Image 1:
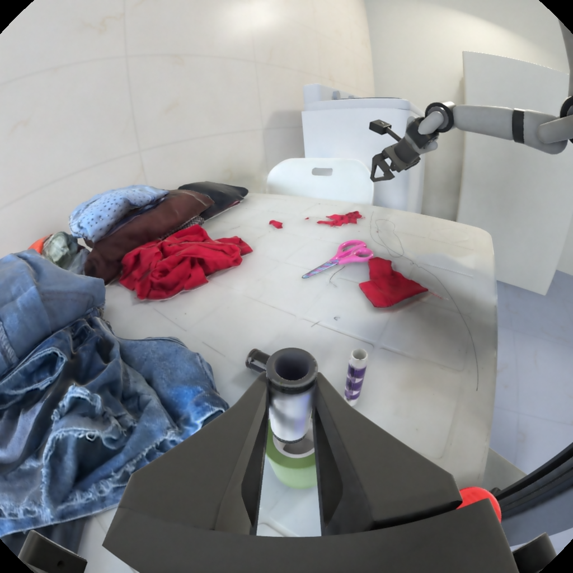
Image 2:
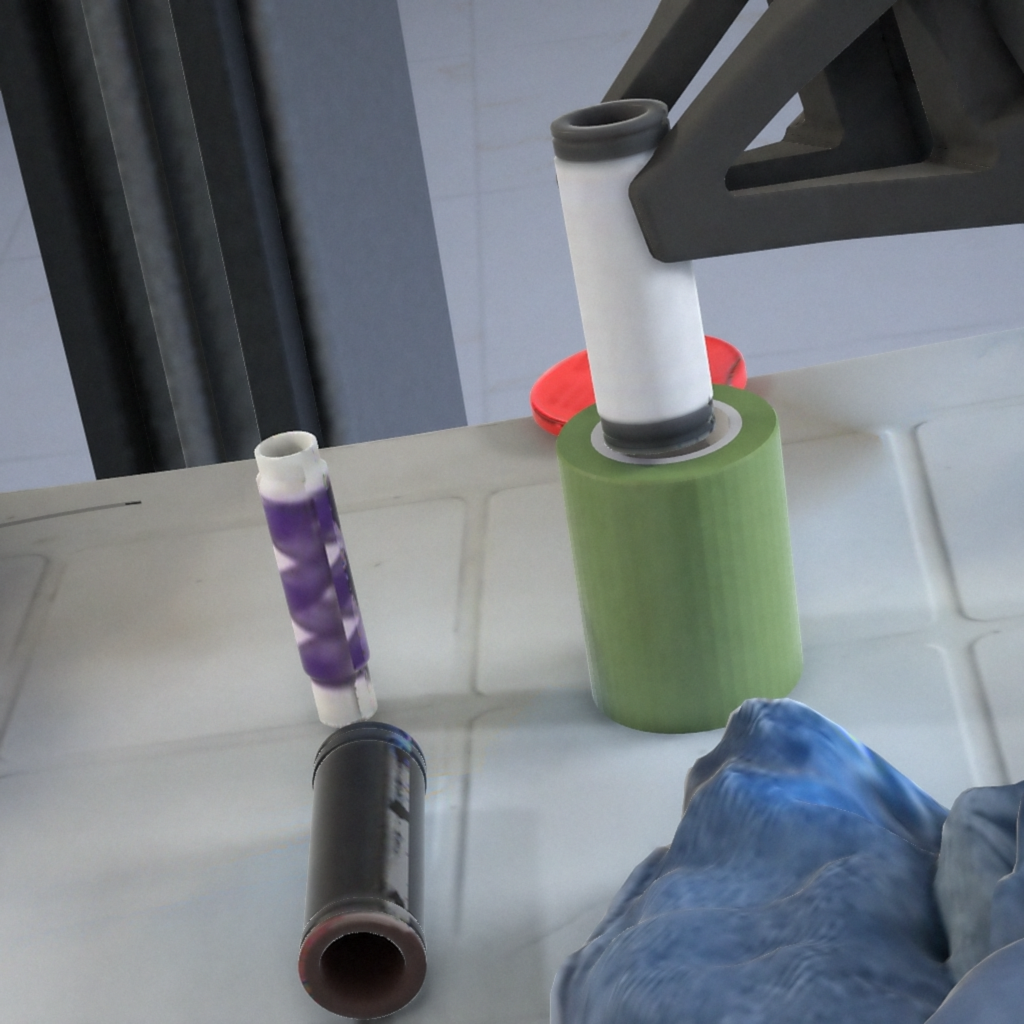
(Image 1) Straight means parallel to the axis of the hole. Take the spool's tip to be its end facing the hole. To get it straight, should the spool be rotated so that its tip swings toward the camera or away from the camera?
Toward the camera
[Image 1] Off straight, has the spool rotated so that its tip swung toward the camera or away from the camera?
Away from the camera
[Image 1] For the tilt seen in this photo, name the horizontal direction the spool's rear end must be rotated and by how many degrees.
Left, 5°
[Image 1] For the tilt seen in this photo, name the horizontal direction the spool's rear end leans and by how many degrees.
Right, 5°
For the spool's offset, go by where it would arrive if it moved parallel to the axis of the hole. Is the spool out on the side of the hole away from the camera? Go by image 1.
Yes
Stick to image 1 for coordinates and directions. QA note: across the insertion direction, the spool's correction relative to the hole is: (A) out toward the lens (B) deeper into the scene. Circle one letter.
A
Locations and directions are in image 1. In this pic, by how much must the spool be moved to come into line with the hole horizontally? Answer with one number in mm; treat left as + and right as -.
-3.3 mm
